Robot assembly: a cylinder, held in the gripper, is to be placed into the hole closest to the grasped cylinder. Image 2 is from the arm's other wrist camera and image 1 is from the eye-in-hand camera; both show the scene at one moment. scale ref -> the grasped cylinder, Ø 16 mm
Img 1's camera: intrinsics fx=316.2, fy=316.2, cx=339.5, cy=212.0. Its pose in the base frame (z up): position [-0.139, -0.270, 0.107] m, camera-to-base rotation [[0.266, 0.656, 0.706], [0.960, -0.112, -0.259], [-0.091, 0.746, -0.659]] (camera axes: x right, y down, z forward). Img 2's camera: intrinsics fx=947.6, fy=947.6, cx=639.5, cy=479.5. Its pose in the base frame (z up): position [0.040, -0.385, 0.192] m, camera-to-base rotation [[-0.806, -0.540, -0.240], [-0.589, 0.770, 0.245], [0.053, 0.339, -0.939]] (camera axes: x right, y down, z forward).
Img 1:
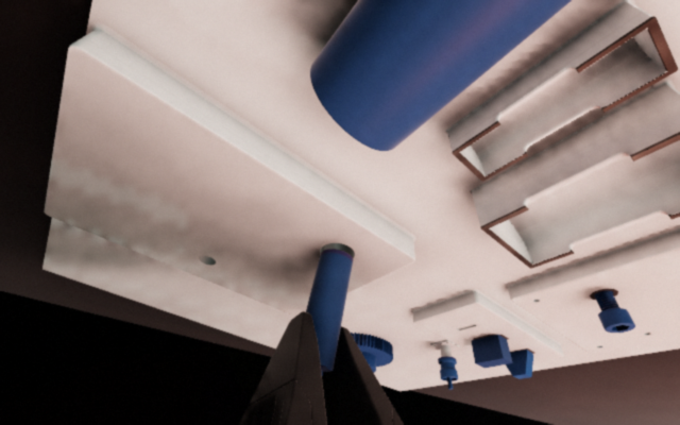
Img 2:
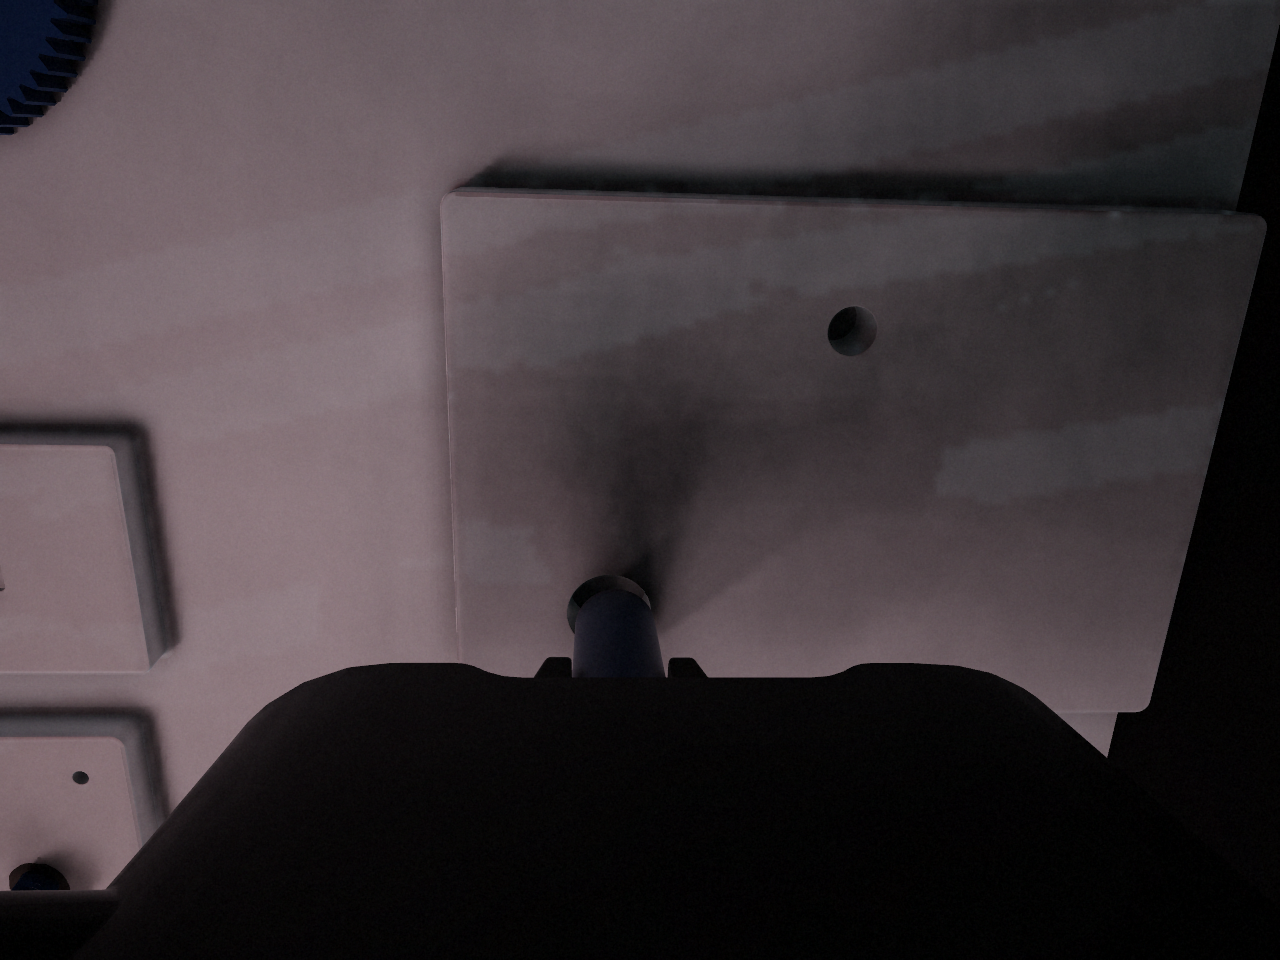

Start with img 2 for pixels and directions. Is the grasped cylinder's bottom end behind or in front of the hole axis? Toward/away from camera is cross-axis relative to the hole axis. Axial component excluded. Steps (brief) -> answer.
Img 2: leading end at (615, 626), hole at (609, 613)
Img 1: leading end at (337, 256), hole at (337, 253)
Let g be the gap along the axis, d the offset away from img 2's camera, and s the offset to the right in img 2
s ≈ 1.0 mm
In img 2 it looks 2.8 mm out along the axis: 0.47 g + 0.88 d - 0.01 s = 2.8
In img 1 it looks 1.4 mm out along the axis: 0.83 g - 0.47 d - 0.3 s = 1.4
Solving: g = 3.0 mm, d = 1.6 mm
Final answer: Behind

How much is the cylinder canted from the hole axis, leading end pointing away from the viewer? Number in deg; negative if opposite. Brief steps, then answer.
If it were straight, the cylinder would be seen about 29° from end-on
It's seen about 19° from end-on
Its tail end leans 29 - 19 = 10° toward the viewer, so its leading end points away from the viewer
Final answer: 10

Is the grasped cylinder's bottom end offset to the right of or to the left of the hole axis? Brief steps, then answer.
Leading end at (615, 626), hole at (609, 613)
Gap along the axis ≈ 3.0 mm
Pushed straight in, it lands at (614, 619)
Its miss has a component of 5.1 px to the right
Scale that way ≈ 4.92 px/mm
Offset = 5.1 / 4.92 = 1.0 mm
Final answer: Right
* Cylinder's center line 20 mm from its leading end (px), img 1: (328, 296)
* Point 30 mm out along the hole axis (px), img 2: (613, 694)
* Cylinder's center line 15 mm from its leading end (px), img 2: (616, 653)
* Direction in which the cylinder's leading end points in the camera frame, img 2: [-0.05, -0.18, 0.98]
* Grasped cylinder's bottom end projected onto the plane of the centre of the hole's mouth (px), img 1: (337, 251)

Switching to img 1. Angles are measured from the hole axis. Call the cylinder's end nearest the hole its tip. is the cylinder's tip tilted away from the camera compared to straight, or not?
no

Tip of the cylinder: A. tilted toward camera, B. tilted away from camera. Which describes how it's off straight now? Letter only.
A
